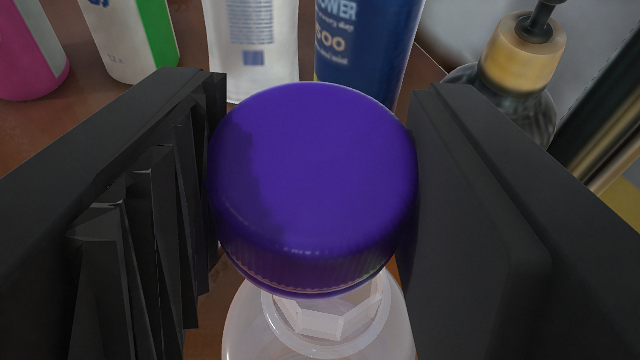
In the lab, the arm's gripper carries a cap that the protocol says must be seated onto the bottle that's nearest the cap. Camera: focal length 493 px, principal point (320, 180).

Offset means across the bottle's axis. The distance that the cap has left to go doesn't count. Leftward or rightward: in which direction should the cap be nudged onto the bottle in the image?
Rightward
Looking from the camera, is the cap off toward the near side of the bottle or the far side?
Near side
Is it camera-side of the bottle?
Yes.
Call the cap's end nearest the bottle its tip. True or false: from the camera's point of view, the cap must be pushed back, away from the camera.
True
